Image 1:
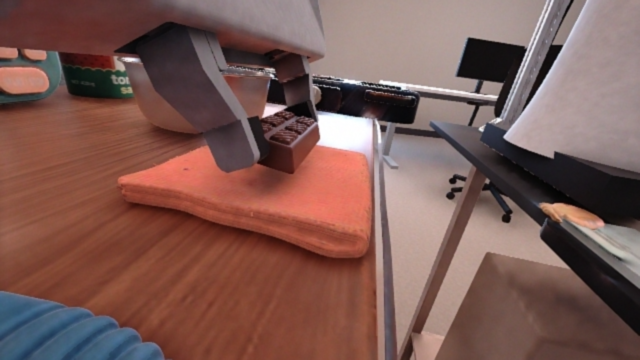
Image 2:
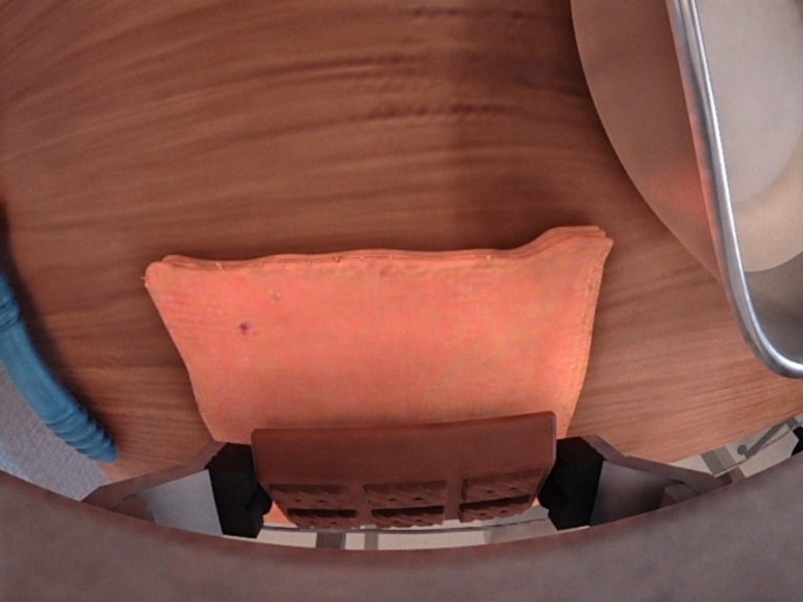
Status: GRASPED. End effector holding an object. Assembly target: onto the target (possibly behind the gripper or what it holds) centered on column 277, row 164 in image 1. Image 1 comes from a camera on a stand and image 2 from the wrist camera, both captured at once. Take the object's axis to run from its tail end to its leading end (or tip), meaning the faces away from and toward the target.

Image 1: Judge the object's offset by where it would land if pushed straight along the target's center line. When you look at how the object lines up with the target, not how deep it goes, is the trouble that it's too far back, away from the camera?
Yes

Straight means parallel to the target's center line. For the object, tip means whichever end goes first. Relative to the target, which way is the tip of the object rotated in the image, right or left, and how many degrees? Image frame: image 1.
Left, 7 degrees

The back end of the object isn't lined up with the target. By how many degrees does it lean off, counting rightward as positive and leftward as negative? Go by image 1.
+7°

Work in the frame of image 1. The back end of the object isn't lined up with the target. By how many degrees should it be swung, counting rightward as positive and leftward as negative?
-7°

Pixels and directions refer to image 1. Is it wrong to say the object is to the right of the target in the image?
No

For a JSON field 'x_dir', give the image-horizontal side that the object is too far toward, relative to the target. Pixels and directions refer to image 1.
right

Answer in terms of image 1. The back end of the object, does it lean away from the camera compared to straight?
No
